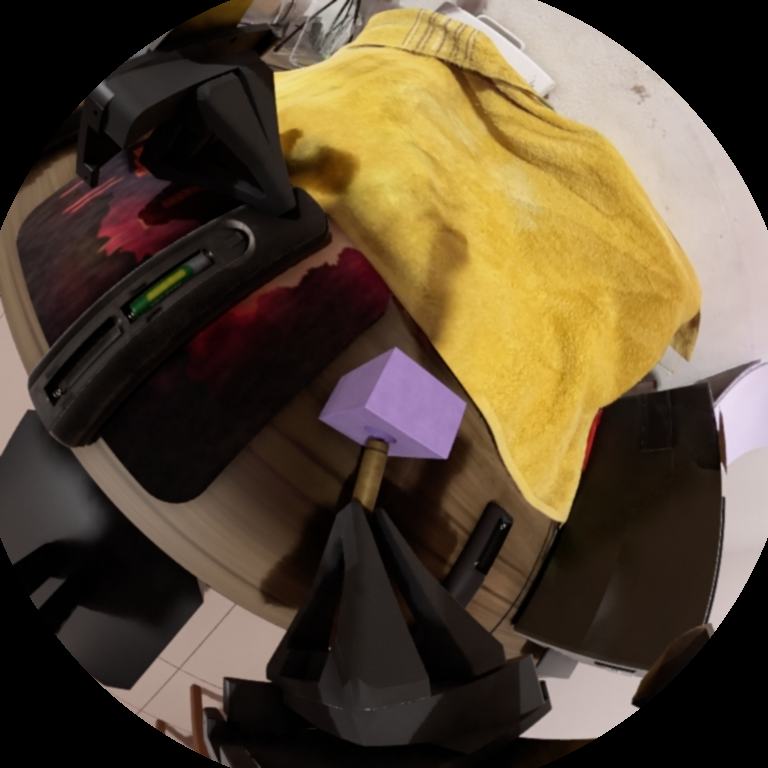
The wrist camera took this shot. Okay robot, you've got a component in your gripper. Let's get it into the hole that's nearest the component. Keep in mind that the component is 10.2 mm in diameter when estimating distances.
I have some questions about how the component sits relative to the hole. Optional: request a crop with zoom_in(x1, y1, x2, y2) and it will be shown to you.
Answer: zoom_in(300, 410, 420, 530)
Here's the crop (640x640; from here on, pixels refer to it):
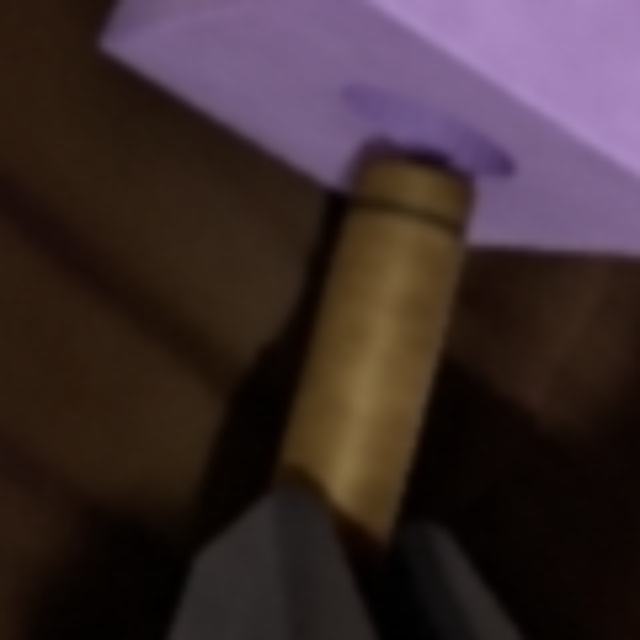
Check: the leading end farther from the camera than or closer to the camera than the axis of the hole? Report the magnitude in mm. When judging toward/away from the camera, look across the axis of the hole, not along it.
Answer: farther, 4.9 mm
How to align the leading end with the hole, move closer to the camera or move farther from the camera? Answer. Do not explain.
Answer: closer
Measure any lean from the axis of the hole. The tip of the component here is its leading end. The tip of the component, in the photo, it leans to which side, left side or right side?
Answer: left
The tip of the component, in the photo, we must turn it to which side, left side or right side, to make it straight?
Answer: right
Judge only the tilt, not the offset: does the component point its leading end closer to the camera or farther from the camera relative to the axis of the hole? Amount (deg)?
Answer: 0°
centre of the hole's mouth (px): (427, 132)
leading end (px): (423, 162)
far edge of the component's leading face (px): (417, 174)
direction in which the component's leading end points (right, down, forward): [0.24, -0.88, 0.41]
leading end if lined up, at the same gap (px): (421, 145)
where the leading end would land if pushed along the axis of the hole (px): (429, 149)
